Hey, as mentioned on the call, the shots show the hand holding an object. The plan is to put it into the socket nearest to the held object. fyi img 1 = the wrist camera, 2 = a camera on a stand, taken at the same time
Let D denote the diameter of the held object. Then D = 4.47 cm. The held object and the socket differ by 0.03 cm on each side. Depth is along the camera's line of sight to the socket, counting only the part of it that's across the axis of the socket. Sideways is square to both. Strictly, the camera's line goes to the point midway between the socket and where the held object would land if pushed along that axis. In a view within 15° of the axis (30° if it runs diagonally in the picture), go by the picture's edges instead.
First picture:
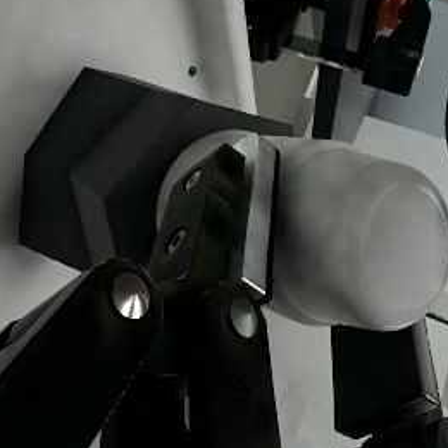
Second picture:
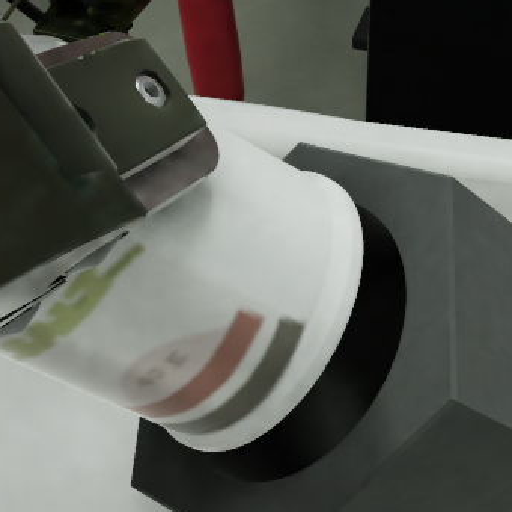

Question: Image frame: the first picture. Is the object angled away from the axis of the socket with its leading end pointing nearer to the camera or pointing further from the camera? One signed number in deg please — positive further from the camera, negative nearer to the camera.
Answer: 6.7
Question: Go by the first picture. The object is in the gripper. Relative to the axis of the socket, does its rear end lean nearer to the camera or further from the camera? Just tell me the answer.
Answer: Nearer
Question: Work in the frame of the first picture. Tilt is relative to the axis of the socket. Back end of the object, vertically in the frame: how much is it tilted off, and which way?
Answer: 6.8°, up
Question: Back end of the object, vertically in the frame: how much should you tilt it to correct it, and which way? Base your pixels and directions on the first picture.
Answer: 6.8°, down
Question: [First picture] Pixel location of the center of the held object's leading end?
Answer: (230, 208)
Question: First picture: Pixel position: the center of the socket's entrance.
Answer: (220, 215)
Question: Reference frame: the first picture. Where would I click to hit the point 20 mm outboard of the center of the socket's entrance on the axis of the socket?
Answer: (256, 236)
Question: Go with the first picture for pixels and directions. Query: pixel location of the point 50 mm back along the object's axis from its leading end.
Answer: (338, 232)
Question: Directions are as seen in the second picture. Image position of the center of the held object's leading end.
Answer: (263, 310)
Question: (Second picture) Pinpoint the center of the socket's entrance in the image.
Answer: (285, 333)
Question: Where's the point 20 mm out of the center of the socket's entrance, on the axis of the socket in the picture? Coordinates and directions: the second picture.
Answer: (191, 287)
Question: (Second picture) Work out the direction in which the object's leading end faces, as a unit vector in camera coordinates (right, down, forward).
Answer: [0.63, 0.45, 0.63]
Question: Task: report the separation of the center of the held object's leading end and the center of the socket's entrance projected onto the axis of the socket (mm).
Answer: 3.9 mm
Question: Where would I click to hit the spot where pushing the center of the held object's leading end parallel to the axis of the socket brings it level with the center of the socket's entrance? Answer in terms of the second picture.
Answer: (280, 318)
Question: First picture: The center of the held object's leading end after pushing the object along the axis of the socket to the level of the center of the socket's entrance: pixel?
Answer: (223, 205)
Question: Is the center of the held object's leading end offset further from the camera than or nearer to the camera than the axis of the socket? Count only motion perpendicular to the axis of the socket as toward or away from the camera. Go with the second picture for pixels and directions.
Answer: Further
